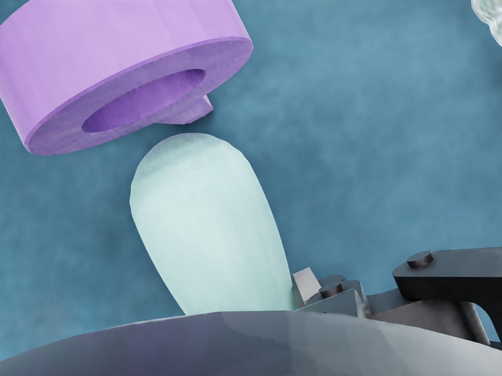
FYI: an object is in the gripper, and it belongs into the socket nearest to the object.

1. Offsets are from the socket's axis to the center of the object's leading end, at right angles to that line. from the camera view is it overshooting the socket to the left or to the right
to the right
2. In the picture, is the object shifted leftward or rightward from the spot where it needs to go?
It's shifted rightward.
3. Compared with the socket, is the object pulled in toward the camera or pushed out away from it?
Pushed out
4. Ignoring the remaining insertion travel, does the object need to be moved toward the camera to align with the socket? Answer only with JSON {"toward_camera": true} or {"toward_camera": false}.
{"toward_camera": true}
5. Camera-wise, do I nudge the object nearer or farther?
nearer
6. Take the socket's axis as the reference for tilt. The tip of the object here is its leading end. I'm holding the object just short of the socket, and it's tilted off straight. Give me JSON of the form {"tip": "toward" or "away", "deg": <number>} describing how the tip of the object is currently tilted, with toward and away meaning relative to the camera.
{"tip": "toward", "deg": 6.0}
